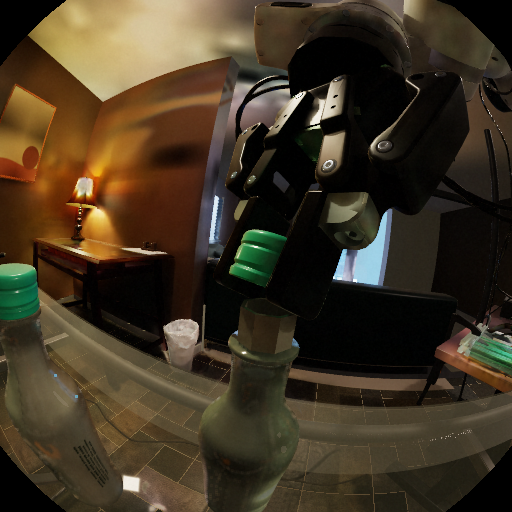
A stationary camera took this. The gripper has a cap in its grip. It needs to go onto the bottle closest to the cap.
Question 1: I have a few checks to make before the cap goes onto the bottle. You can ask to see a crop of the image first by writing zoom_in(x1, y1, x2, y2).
zoom_in(210, 200, 330, 320)
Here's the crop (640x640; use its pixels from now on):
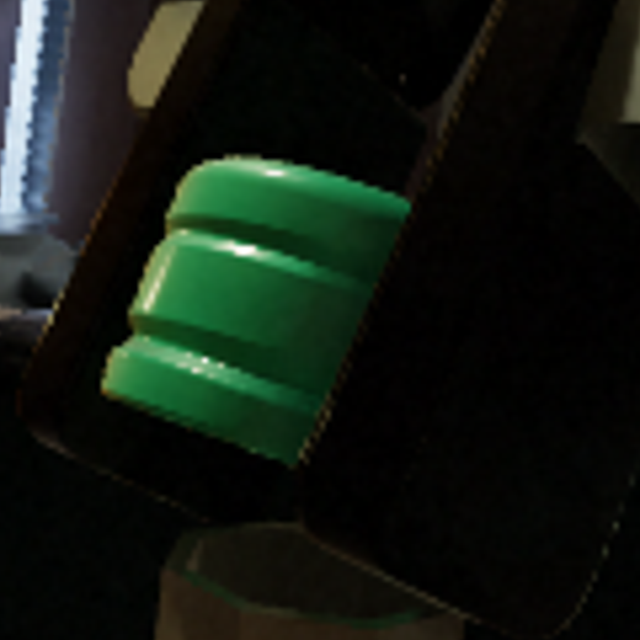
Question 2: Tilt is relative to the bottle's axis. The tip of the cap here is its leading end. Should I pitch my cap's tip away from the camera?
Yes.
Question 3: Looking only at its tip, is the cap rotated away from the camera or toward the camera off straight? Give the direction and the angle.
Toward the camera, 14.0°
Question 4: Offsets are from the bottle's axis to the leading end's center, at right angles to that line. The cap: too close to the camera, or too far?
Too far
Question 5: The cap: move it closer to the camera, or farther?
Closer
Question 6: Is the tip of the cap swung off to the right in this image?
No.
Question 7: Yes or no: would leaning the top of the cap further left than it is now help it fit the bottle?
yes
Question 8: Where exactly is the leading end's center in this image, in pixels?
(281, 462)
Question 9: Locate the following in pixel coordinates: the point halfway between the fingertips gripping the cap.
(276, 526)
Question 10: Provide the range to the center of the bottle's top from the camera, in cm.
7.8 cm
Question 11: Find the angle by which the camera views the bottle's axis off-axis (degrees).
71.7
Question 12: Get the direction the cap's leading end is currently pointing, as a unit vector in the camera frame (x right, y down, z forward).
[-0.35, 0.93, -0.13]
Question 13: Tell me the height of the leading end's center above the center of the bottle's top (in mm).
6.5
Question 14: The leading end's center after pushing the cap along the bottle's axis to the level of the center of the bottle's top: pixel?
(269, 554)
